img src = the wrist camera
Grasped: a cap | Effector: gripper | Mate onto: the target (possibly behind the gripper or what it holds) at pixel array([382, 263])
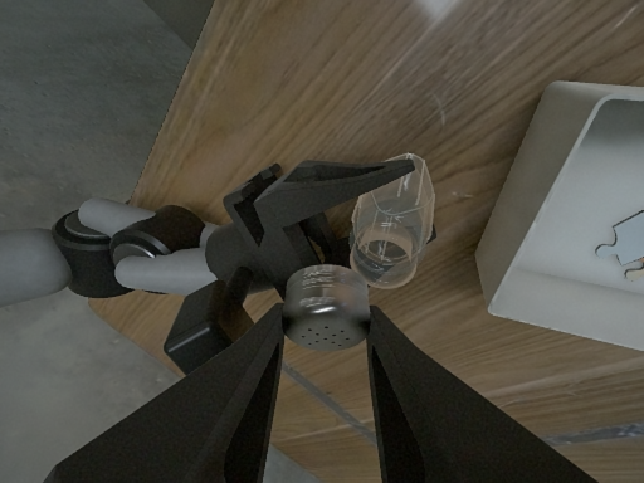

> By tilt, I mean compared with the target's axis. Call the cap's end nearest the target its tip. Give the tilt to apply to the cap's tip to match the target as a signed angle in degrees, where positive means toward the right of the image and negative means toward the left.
+17°
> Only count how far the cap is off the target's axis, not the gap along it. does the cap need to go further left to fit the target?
no
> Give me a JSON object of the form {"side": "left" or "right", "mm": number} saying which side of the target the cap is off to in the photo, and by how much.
{"side": "left", "mm": 19}
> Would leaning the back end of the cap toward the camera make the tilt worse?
No
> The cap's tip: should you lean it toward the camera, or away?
away
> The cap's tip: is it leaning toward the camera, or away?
toward
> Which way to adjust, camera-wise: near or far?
Near.
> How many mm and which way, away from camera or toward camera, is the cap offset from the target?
5 mm away from the camera.
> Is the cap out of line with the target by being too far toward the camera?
No
